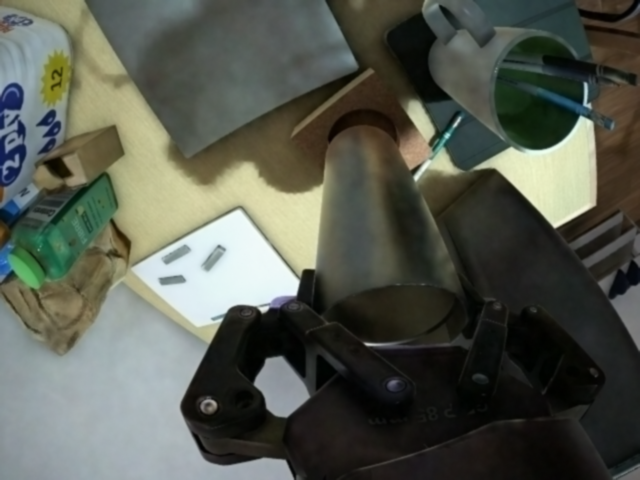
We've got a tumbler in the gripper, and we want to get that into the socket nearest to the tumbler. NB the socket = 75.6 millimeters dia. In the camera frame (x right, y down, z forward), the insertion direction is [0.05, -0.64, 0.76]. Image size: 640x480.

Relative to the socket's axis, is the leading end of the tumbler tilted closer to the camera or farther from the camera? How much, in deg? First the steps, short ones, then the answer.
Leading end at [362, 159]
50 mm back along its center line: [367, 184]
If it were straight, that would be at [367, 183]
The difference has a component of 1.4 px farther from the camera
At about 1.03 px/mm, that's 1.4 / 1.03 = 1.4 mm
Its tail end leans asin(1.4 / 50) = 2° that way, so its leading end points closer to the camera
Final answer: closer, 2 degrees
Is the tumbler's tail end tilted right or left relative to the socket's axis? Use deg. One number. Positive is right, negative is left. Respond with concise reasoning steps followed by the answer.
Leading end at [362, 159]
50 mm back along its center line: [367, 184]
If it were straight, that would be at [367, 183]
The difference has a component of 0.2 px right
At about 1.19 px/mm, that's 0.2 / 1.19 = 0.2 mm
Its tail end leans asin(0.2 / 50) = 0° that way
Final answer: 0
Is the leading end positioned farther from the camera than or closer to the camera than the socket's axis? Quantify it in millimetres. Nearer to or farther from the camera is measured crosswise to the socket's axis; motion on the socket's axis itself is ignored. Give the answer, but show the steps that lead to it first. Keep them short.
Leading end at [362, 159], socket at [364, 143]
Gap along the axis ≈ 21.7 mm
Pushed straight in, it lands at [360, 150]
Its miss has a component of 6.5 px farther from the camera
Scale that way ≈ 0.88 px/mm
Offset = 6.5 / 0.88 = 7.4 mm
Final answer: farther, 7.4 mm
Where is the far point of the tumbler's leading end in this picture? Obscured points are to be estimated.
[369, 189]
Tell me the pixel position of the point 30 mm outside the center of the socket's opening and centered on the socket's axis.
[366, 154]
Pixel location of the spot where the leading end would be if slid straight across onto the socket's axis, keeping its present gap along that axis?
[366, 151]
